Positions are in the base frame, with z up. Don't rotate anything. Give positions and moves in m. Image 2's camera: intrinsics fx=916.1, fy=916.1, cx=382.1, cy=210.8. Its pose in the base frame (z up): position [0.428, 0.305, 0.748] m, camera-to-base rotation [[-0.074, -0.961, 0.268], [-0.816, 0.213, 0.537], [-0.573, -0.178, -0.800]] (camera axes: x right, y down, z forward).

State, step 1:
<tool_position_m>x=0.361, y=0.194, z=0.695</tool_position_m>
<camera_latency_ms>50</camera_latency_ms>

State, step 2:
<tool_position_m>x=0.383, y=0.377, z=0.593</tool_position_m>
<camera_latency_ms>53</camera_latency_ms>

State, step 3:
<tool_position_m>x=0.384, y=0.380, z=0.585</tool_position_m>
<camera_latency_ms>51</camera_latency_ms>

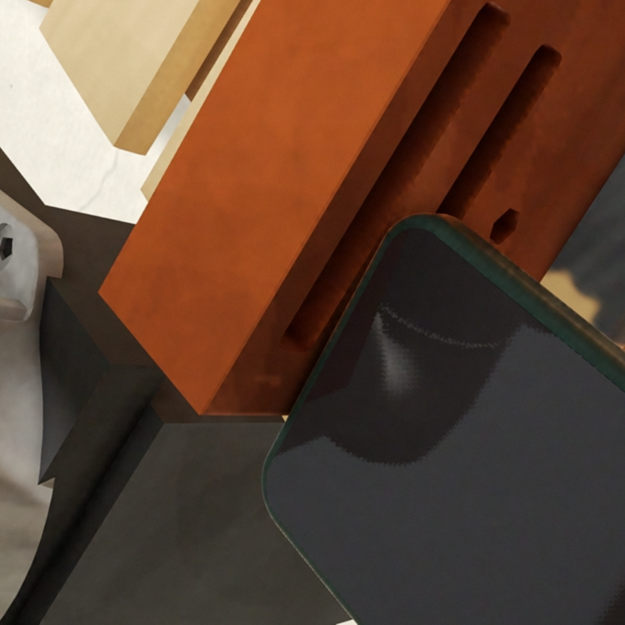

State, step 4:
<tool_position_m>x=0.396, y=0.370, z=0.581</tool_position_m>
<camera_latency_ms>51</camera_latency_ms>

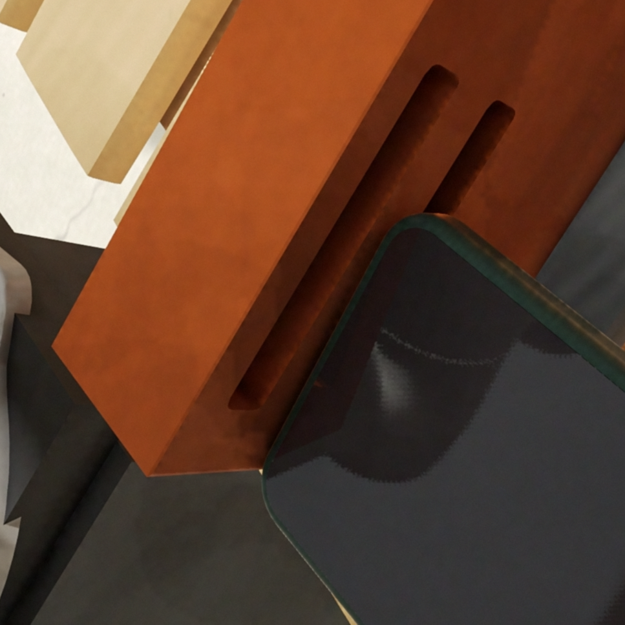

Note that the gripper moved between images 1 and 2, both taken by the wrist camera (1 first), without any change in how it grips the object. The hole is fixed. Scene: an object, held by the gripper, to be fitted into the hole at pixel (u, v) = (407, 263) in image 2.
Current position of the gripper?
x=0.396, y=0.370, z=0.581
